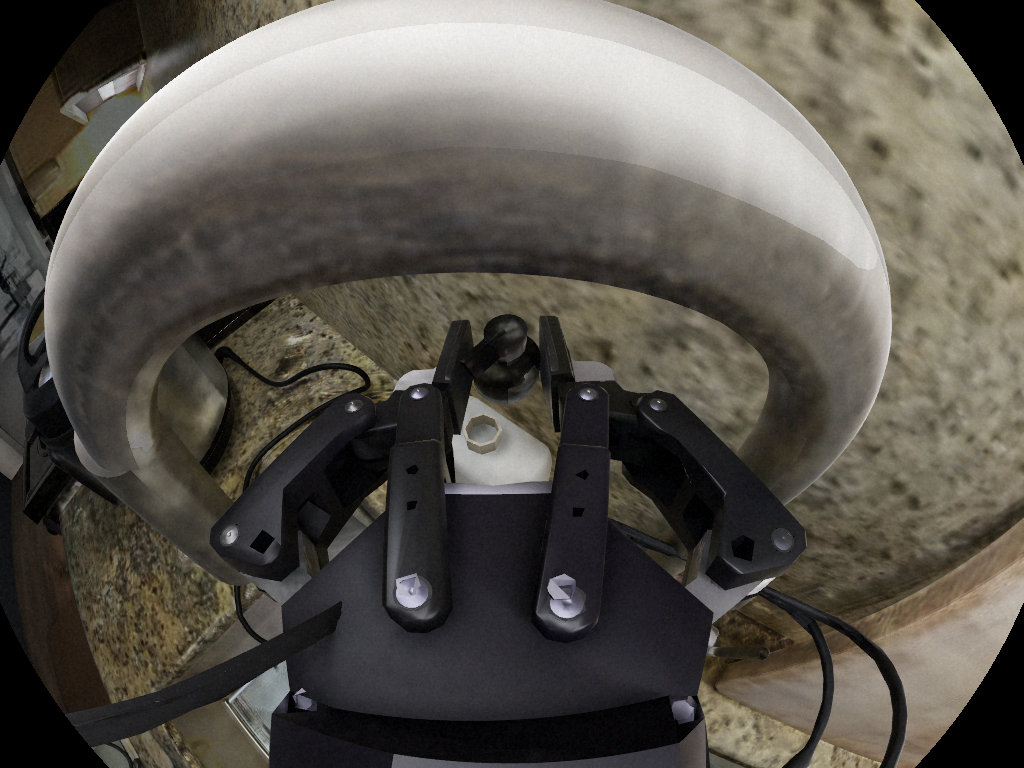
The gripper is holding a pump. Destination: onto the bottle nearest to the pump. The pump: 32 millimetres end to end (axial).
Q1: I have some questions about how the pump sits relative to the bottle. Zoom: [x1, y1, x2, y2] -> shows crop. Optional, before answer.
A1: [350, 260, 600, 510]
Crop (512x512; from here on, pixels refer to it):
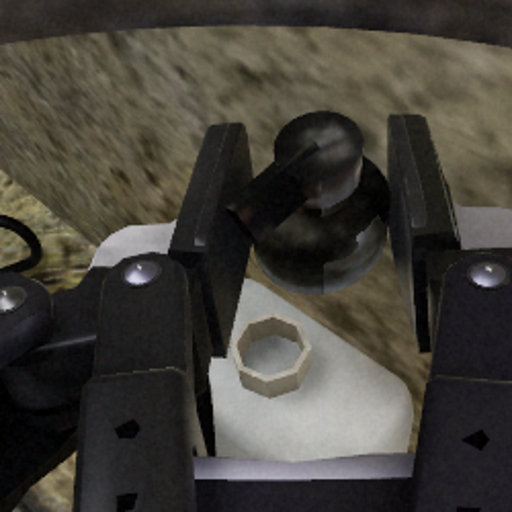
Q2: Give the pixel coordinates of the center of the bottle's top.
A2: [270, 345]
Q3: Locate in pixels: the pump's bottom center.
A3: [320, 237]
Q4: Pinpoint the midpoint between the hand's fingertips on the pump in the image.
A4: [319, 175]
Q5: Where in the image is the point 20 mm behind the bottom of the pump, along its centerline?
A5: [318, 180]
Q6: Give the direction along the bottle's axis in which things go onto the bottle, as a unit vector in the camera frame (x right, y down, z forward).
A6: [0.01, 0.61, 0.79]
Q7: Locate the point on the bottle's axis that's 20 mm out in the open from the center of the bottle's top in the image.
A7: [263, 300]
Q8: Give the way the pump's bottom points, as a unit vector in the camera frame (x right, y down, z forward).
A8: [0.00, 0.46, 0.89]
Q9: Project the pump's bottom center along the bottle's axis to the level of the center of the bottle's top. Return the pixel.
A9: [324, 367]
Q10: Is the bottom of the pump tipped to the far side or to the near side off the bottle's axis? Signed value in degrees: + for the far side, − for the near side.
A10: 10
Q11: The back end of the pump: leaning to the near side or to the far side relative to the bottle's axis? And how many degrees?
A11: Near side, 10°
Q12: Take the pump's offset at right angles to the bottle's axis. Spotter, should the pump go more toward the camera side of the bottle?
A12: No
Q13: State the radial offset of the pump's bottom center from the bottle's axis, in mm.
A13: 14.7 mm
